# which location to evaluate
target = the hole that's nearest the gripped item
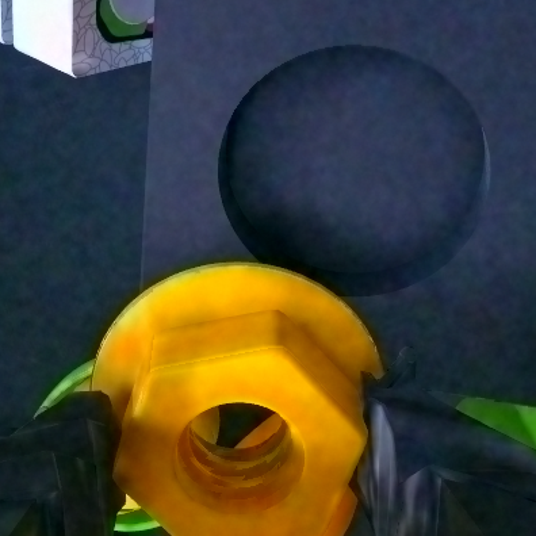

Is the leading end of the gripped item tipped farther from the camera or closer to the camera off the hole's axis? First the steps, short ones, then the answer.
Leading end at (237, 398)
10 mm back along its center line: (238, 446)
If it were straight, that would be at (224, 451)
The difference has a component of 7.2 px closer to the camera
At about 7.5 px/mm, that's 7.2 / 7.5 = 1.0 mm
Its back end leans asin(1.0 / 10) = 6° that way, so its leading end points farther from the camera
Answer: Farther

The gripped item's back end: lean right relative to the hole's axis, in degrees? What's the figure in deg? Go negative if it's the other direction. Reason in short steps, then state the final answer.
Leading end at (237, 398)
10 mm back along its center line: (238, 446)
If it were straight, that would be at (224, 451)
The difference has a component of 13.2 px right
At about 9.35 px/mm, that's 13.2 / 9.35 = 1.4 mm
Its back end leans asin(1.4 / 10) = 8° that way, so its leading end points left
Answer: +8

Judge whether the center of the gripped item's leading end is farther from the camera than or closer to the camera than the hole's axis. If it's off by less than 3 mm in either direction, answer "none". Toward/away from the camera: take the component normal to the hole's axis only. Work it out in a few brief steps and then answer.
Leading end at (237, 398), hole at (350, 178)
Gap along the axis ≈ 28.4 mm
Pushed straight in, it lands at (263, 284)
Its miss has a component of 119.2 px farther from the camera
Scale that way ≈ 6.48 px/mm
Offset = 119.2 / 6.48 = 18.4 mm
Answer: Farther

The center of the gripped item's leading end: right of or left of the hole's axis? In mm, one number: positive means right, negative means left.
-9.5
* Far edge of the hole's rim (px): (329, 294)
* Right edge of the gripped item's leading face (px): (382, 414)
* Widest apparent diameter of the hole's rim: 272 px
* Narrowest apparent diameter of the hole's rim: 250 px
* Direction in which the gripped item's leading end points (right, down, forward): [0.02, -0.33, 0.94]
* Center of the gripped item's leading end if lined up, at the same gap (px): (343, 274)
